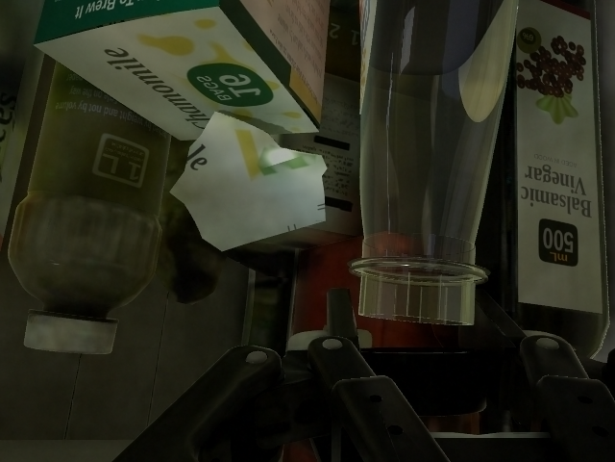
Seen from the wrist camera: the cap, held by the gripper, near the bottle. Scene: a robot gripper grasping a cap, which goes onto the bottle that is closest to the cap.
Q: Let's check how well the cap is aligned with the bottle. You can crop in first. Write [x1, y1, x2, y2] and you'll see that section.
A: [300, 242, 520, 462]
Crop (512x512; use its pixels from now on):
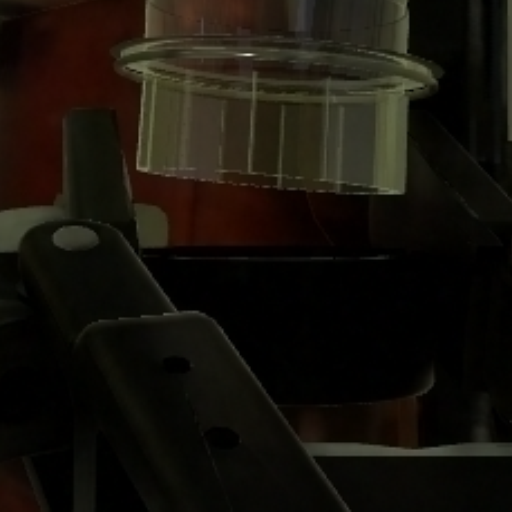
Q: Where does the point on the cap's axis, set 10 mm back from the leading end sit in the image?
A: (268, 331)
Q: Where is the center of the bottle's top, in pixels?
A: (264, 181)
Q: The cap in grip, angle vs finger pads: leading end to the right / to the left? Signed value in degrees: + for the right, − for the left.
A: 0.2
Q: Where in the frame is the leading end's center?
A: (264, 250)
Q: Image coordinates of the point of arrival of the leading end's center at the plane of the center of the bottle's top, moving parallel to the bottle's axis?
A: (268, 180)
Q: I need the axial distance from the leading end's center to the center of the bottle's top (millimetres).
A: 8.9 mm
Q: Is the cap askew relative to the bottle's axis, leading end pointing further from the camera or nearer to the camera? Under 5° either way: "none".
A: none
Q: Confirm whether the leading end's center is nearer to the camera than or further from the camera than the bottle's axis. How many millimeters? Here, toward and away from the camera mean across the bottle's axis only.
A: Unclear from this view: somewhere between 7.0 mm nearer and 18.0 mm further. I'd look again from closer, or from another side.
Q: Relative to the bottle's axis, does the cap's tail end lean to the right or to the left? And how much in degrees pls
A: right, 5.5°
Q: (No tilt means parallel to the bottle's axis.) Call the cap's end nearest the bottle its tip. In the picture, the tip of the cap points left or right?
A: left
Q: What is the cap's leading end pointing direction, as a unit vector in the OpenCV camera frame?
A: [0.00, -0.98, 0.19]
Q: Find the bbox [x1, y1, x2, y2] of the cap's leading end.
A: [108, 243, 430, 259]
